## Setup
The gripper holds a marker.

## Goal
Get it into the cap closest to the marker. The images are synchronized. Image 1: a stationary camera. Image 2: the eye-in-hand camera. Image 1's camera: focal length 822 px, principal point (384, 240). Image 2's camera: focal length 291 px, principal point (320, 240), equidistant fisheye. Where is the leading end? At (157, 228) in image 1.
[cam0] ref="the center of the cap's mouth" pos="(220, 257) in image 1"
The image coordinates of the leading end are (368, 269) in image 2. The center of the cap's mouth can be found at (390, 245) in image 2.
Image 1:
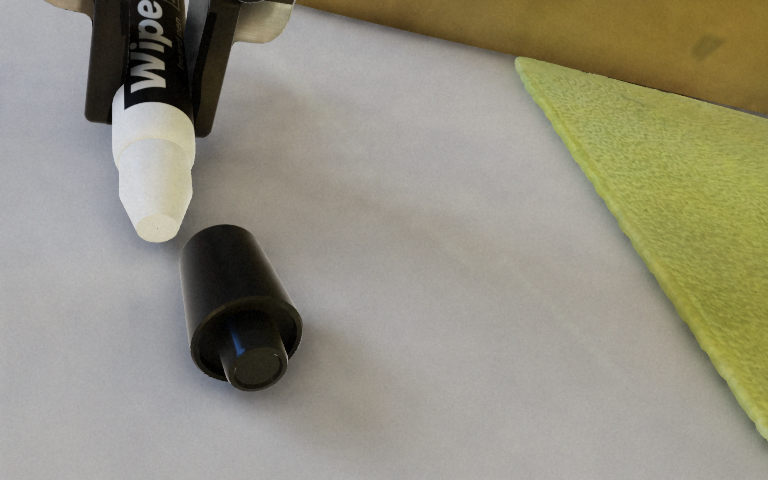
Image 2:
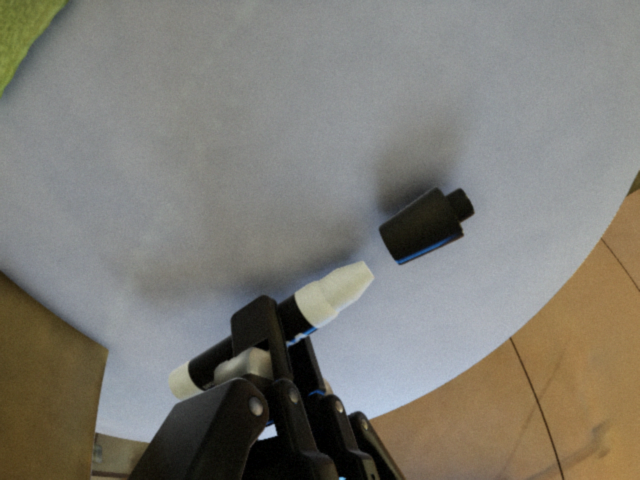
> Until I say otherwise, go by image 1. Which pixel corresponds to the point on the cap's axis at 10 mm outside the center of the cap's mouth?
(210, 227)
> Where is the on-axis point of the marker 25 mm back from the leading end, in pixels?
(154, 144)
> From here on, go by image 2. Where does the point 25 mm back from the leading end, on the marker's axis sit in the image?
(315, 305)
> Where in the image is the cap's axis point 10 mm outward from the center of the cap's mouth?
(365, 259)
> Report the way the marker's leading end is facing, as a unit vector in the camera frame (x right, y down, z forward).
[0.81, -0.57, -0.13]
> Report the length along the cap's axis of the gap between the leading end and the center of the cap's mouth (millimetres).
13.2
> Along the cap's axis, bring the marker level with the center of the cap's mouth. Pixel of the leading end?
(398, 252)
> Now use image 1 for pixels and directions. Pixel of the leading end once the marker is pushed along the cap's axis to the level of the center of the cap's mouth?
(167, 269)
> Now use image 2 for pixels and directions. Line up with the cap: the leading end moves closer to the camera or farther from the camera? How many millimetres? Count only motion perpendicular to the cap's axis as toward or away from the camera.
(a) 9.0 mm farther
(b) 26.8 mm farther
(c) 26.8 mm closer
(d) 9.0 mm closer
d
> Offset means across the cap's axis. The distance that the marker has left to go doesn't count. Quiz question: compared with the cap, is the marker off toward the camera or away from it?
Away from it
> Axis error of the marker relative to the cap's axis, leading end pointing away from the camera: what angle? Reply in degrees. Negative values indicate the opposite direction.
+12
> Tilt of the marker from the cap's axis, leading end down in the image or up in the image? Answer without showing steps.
up
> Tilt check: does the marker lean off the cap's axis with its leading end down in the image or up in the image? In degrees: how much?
6 degrees up
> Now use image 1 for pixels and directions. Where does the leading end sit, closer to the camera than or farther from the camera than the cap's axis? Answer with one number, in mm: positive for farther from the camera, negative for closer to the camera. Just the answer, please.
-0.8
